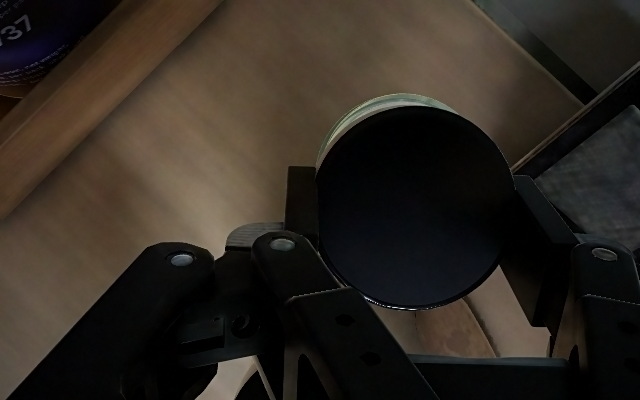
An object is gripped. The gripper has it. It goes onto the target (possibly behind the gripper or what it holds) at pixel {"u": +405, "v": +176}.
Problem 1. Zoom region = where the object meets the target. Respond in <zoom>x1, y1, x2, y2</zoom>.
<zoom>180, 10, 560, 390</zoom>
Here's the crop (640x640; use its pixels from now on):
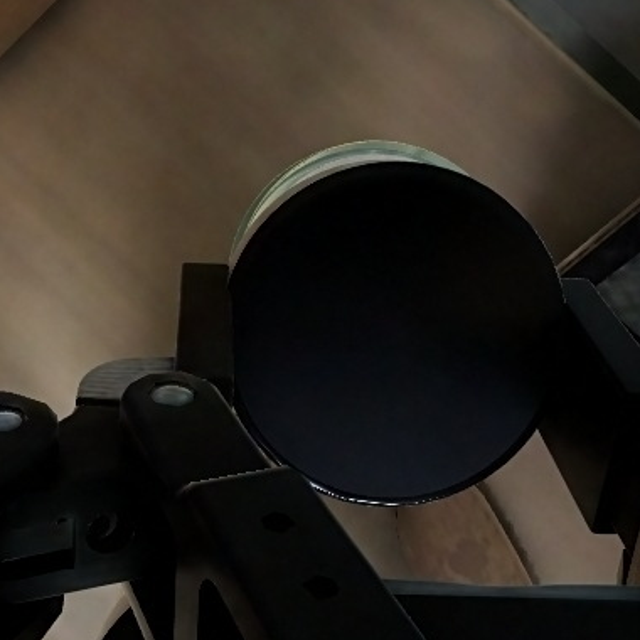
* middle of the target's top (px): [379, 279]
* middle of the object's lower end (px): [381, 326]
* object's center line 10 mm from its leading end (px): [392, 336]
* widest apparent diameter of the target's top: 288 px
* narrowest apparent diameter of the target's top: 278 px
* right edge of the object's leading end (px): [545, 326]
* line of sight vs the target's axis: 11°
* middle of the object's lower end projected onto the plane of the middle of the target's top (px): [374, 328]
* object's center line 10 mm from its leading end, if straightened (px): [392, 322]
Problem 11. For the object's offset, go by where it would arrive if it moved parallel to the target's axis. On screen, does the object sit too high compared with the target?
No
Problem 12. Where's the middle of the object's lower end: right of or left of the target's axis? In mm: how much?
0.9 mm left
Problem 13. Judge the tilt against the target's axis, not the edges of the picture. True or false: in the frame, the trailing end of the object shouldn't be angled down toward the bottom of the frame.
True
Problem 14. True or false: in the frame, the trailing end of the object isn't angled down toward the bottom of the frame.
False
